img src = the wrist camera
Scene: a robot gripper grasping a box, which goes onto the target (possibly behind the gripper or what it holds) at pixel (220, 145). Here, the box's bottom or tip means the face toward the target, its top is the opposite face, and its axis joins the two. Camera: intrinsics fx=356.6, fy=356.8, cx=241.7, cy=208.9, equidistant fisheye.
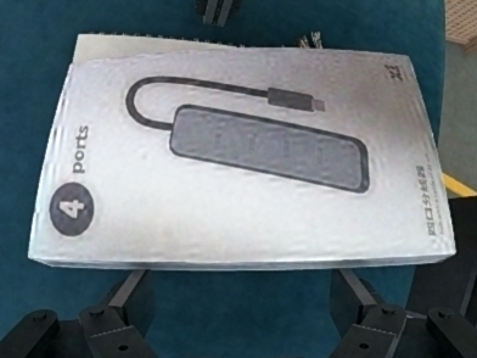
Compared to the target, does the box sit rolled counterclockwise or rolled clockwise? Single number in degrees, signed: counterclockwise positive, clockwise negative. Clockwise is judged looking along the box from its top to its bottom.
1
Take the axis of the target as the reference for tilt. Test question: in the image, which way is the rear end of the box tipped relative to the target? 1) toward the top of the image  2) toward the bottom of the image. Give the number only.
1
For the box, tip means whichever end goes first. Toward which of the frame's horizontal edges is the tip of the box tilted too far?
Toward the bottom edge
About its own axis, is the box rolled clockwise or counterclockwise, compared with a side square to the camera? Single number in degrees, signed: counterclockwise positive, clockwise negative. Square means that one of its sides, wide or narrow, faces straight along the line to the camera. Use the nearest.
-1
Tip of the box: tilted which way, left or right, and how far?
15° to the right
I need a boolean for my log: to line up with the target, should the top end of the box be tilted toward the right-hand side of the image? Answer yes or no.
yes
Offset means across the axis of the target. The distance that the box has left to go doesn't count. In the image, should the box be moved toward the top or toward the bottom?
Top
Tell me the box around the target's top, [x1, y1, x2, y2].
[50, 33, 358, 261]
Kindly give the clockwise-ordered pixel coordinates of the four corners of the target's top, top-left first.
[78, 33], [356, 70], [358, 261], [50, 253]
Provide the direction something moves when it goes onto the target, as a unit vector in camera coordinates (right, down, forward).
[-0.25, 0.06, 0.97]
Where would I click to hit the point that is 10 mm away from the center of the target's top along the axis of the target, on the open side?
[223, 141]
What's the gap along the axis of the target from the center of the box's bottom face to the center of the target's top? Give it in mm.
Hard to tell at this size: probably 35 to 60 mm. A closer look would help.
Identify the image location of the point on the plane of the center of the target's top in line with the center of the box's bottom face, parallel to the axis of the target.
[223, 175]
